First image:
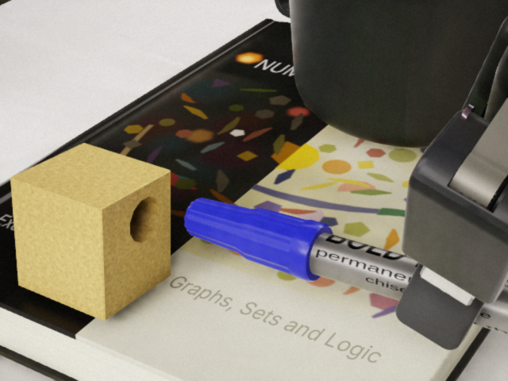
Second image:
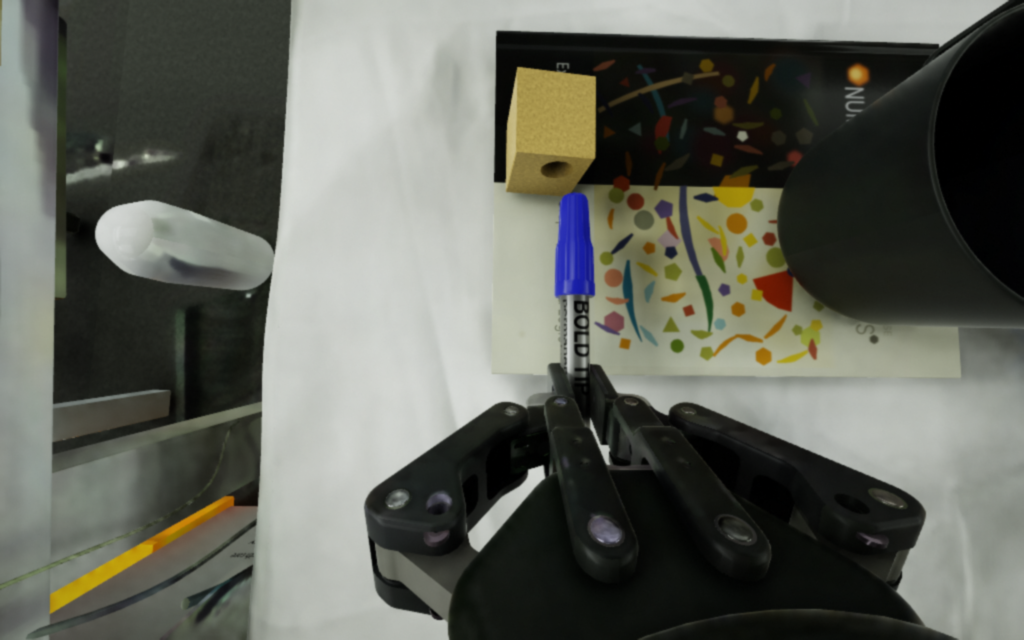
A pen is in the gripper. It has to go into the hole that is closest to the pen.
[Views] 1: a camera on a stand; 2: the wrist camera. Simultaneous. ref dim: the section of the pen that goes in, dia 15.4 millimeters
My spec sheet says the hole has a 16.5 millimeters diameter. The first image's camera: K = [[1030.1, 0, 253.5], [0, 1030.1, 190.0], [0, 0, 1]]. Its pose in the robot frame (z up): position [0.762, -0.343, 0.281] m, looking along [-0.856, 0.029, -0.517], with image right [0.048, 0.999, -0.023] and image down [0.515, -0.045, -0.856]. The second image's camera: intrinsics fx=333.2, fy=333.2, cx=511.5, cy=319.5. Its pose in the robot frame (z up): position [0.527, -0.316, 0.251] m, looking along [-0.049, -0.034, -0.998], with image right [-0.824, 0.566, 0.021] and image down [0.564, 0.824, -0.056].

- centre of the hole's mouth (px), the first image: (145, 219)
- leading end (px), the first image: (194, 215)
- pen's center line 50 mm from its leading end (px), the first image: (319, 253)
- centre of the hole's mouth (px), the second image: (556, 170)
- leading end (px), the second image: (574, 198)
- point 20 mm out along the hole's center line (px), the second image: (556, 208)
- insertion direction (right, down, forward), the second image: [0.02, -1.00, 0.06]
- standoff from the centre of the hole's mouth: 1.51 cm
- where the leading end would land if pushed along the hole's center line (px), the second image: (574, 168)
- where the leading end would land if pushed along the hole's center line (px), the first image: (159, 203)
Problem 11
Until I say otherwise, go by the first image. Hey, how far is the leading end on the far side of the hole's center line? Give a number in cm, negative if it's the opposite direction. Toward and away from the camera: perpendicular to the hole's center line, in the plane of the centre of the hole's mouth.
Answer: +0.53
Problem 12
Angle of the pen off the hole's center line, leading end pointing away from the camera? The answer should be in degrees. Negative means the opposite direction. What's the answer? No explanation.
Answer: +1
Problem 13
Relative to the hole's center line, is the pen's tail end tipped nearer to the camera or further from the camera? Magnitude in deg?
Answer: nearer, 1°
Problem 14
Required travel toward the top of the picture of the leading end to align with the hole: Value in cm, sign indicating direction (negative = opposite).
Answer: -0.69
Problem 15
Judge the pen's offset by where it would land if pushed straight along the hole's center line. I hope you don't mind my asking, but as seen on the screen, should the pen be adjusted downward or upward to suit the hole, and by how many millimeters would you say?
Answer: Downward, 6.9 mm
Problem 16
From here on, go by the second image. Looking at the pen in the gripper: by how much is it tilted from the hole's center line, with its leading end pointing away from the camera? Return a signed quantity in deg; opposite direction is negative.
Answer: +2
